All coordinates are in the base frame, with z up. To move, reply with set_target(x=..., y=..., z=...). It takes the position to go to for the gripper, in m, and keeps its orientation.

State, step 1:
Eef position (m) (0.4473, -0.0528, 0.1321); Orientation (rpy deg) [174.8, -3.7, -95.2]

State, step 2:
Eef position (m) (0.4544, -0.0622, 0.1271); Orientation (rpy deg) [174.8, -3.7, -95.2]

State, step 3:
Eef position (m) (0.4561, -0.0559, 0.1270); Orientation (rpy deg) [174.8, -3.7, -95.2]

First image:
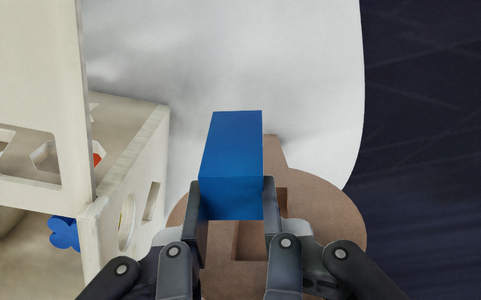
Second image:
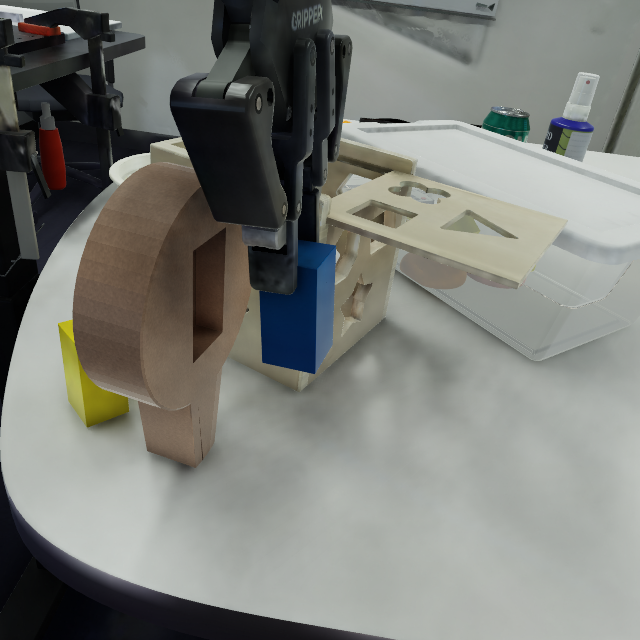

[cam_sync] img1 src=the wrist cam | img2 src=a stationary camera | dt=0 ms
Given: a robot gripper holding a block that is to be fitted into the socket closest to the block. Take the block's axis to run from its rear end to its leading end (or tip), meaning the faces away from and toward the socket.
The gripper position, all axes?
(0.4561, -0.0559, 0.1270)

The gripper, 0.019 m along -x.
set_target(x=0.4371, y=-0.0559, z=0.1270)

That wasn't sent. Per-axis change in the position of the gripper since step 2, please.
(0.0017, 0.0063, -0.0001)
